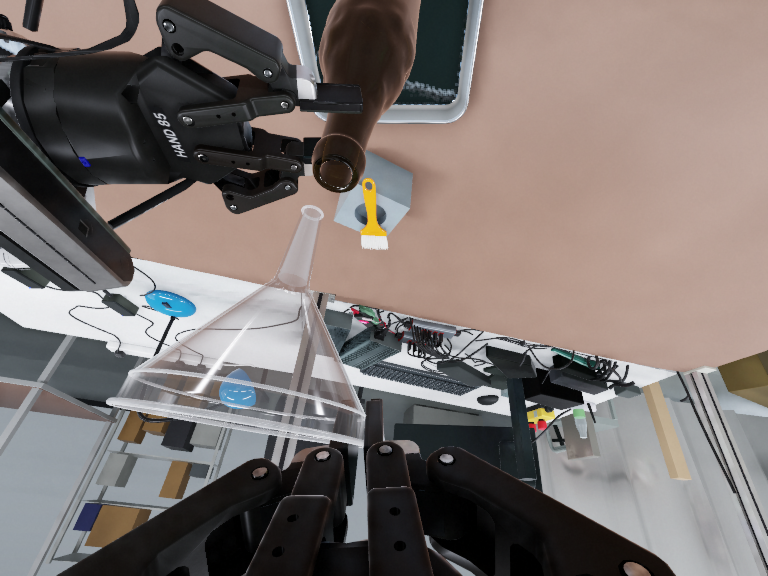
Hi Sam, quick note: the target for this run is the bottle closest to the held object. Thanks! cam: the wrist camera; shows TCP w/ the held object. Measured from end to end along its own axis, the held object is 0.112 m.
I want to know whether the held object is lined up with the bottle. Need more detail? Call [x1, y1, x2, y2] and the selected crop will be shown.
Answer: [260, 130, 420, 290]
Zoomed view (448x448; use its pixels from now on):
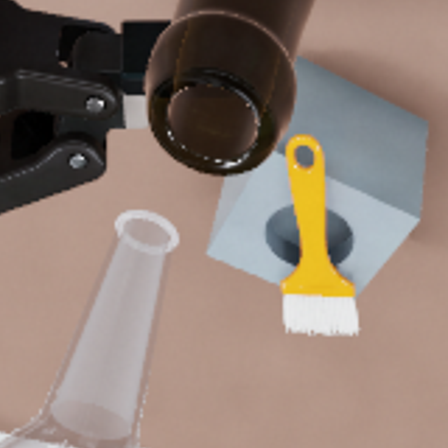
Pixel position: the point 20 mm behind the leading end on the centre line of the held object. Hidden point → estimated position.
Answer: [122, 313]
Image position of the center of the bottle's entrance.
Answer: [211, 126]
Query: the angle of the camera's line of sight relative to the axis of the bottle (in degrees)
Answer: 41°
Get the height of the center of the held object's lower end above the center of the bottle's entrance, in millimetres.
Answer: 34.4 mm
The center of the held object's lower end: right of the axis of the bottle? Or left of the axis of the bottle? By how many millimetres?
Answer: Left, 6.7 mm
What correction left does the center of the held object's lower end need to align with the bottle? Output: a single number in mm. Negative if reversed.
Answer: -6.7
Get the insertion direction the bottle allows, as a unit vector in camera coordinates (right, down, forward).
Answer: [0.10, -0.83, 0.55]
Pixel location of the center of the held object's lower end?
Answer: [148, 229]
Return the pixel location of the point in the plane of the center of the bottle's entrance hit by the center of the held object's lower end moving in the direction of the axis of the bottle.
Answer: [181, 114]
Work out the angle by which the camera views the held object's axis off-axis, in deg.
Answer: 55°
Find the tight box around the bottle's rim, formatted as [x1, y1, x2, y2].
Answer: [165, 86, 257, 163]
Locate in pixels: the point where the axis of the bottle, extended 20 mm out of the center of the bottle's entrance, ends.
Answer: [194, 190]
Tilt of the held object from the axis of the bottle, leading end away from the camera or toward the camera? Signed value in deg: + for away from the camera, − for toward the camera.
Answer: -7
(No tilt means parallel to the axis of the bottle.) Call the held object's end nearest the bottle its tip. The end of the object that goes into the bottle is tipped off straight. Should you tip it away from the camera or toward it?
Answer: away
